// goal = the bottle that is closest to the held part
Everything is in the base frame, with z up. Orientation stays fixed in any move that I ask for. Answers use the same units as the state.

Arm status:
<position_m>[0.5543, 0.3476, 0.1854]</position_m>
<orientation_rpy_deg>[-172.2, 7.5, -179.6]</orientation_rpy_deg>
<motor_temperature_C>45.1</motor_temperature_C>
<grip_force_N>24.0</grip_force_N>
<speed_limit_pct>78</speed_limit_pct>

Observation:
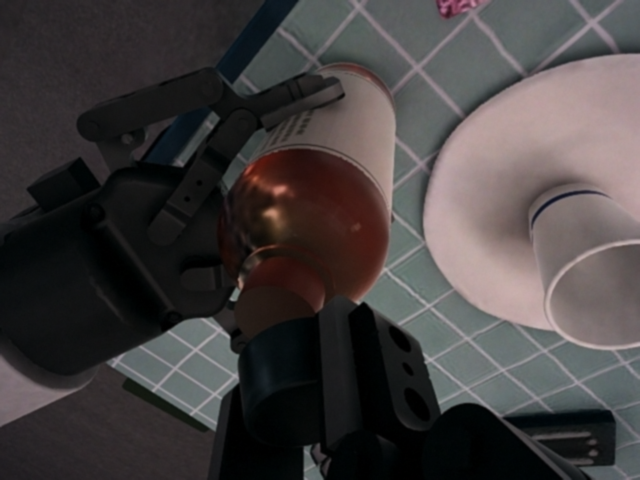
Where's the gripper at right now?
[0.5543, 0.3476, 0.1854]
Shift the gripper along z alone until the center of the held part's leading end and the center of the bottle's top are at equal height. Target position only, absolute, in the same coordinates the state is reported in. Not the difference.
[0.5543, 0.3476, 0.1683]
